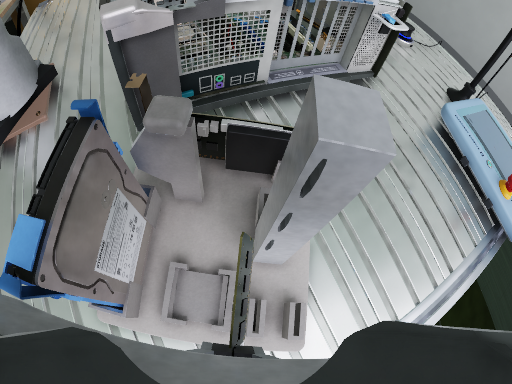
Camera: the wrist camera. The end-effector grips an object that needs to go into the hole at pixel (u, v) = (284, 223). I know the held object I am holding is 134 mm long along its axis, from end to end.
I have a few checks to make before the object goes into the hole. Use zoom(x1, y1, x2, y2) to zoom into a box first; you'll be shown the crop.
zoom(150, 140, 350, 340)
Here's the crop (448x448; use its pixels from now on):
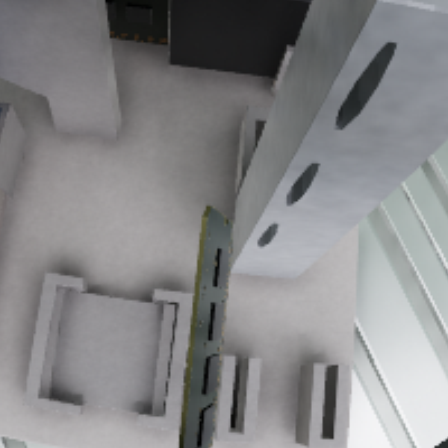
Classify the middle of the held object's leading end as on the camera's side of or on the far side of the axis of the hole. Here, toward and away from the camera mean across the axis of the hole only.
Camera's side
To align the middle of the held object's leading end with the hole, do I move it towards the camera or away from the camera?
Away
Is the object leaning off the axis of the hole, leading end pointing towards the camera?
Yes
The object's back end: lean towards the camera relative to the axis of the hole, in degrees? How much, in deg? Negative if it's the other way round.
-9
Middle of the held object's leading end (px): x=220, y=214
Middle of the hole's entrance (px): x=301, y=186
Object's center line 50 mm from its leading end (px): x=199, y=418
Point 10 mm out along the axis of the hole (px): x=299, y=223
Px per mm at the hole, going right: 3.8
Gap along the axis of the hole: 11.3 mm
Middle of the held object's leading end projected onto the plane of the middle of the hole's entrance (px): x=225, y=171
